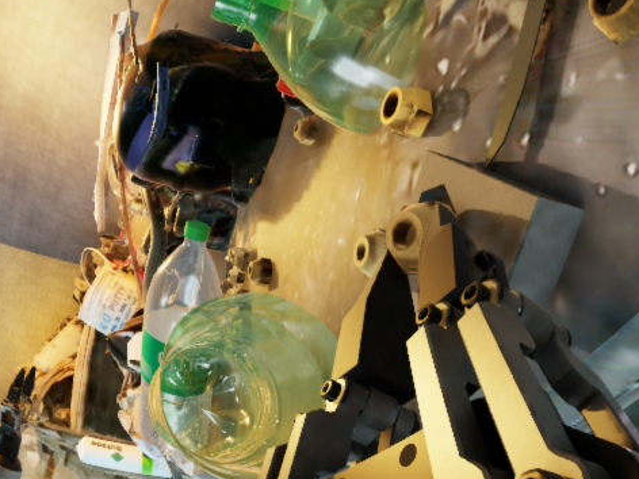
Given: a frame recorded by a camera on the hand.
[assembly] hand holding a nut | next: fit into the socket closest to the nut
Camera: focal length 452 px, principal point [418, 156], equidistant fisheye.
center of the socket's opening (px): [431, 219]
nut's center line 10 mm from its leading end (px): [418, 237]
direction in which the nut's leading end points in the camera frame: [0.60, 0.26, 0.76]
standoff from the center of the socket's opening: 4.2 mm
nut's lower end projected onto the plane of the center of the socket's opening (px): [444, 242]

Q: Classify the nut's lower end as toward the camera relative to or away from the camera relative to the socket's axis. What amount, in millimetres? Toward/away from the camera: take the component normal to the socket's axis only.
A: toward, 11.1 mm

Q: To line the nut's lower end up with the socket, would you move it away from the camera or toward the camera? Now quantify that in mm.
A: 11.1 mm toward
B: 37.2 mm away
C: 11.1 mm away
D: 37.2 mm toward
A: C

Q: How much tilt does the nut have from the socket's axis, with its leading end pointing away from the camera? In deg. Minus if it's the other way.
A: +18

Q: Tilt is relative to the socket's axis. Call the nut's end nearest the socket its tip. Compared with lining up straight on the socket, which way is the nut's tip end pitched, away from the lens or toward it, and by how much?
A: Away from the lens, 18°
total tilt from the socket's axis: 18°
